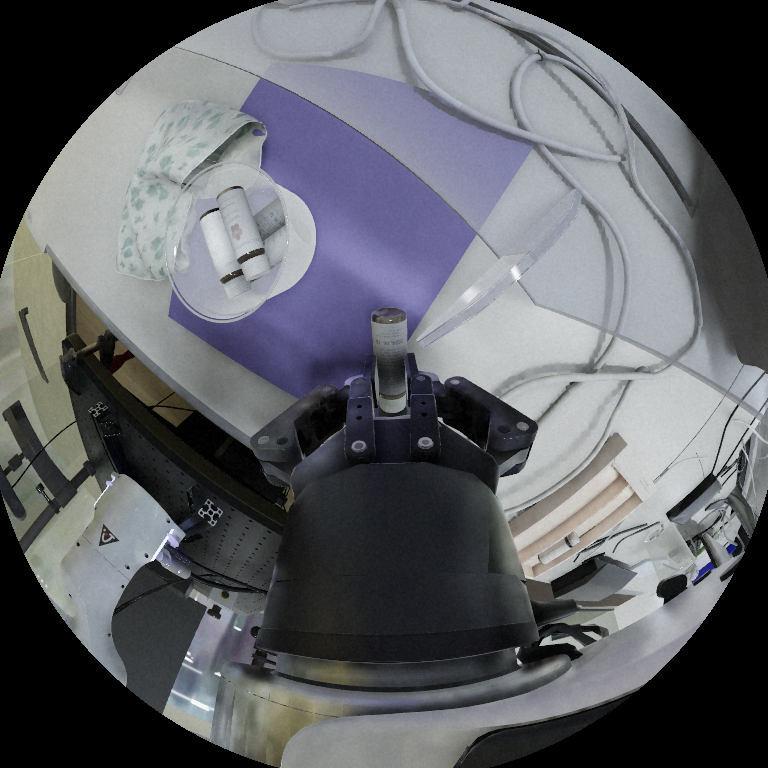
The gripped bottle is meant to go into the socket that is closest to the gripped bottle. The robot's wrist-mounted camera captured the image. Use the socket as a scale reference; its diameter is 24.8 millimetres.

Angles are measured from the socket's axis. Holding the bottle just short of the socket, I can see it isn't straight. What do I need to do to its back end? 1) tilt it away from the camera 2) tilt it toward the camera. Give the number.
1

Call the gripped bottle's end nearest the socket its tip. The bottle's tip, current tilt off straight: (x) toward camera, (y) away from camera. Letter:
y
